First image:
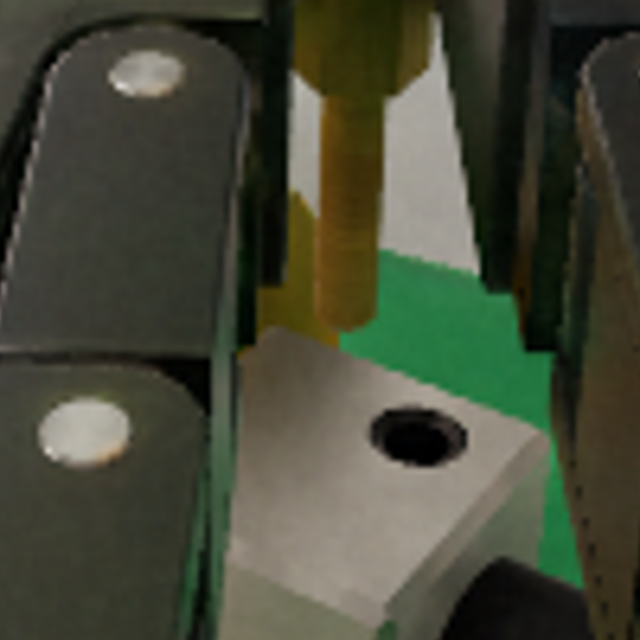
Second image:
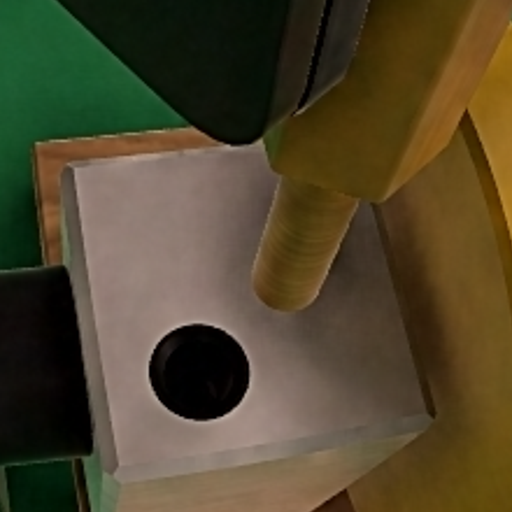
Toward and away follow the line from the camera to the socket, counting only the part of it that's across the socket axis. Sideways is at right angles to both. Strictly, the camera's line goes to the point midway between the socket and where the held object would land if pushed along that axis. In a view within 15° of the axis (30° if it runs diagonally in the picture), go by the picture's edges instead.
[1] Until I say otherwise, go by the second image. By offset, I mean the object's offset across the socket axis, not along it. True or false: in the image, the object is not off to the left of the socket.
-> True

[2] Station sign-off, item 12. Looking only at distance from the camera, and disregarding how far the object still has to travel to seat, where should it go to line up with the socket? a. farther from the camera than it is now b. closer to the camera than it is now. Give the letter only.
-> b

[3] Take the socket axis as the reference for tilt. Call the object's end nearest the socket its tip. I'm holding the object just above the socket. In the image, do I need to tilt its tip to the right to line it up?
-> No

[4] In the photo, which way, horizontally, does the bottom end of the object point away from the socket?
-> Right

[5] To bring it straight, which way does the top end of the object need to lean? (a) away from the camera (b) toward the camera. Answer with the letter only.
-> b
